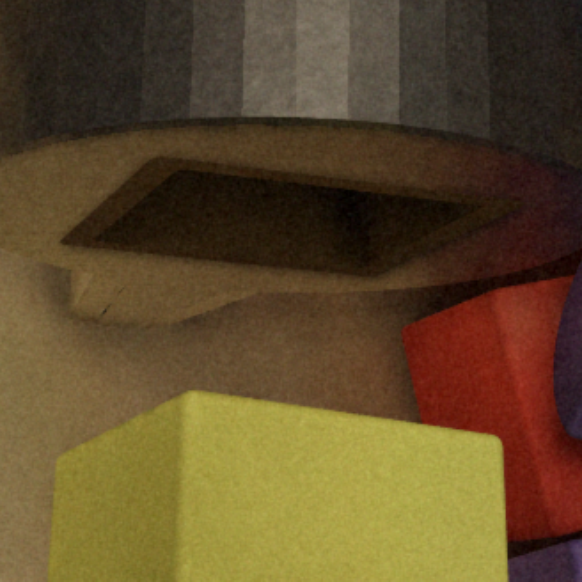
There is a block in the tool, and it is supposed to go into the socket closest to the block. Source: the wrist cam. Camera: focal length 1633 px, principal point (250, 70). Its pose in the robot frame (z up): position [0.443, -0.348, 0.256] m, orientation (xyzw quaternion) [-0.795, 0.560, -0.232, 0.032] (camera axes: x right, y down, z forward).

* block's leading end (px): (271, 443)
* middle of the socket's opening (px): (278, 224)
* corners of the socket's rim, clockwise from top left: (92, 240), (178, 168), (485, 206), (359, 269)
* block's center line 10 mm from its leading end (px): (269, 538)
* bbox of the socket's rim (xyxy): [92, 168, 485, 269]
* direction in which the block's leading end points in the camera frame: [0.02, -0.90, 0.43]
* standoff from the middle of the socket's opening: 28.1 mm
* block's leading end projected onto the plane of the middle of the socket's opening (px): (275, 190)
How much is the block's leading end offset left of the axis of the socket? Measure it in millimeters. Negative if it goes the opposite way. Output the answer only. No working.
0.4
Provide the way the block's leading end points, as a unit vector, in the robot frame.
[0.97, 0.23, -0.10]
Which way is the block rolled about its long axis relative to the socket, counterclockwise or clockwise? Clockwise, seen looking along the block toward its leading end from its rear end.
clockwise
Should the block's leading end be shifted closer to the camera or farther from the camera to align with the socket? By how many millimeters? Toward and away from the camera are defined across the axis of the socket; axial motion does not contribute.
15.5 mm farther
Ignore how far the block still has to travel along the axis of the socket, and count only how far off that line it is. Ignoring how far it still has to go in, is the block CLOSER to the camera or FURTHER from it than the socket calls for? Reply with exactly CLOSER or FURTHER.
CLOSER
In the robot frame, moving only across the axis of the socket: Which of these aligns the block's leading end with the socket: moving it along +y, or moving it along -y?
-y
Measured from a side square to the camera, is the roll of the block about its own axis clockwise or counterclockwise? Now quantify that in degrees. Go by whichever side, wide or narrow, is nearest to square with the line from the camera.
27.7° clockwise
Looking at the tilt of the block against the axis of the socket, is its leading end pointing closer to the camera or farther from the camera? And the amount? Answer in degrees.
5.9° farther
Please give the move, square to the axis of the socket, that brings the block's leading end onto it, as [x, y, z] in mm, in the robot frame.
[1.5, -5.5, -14.4]
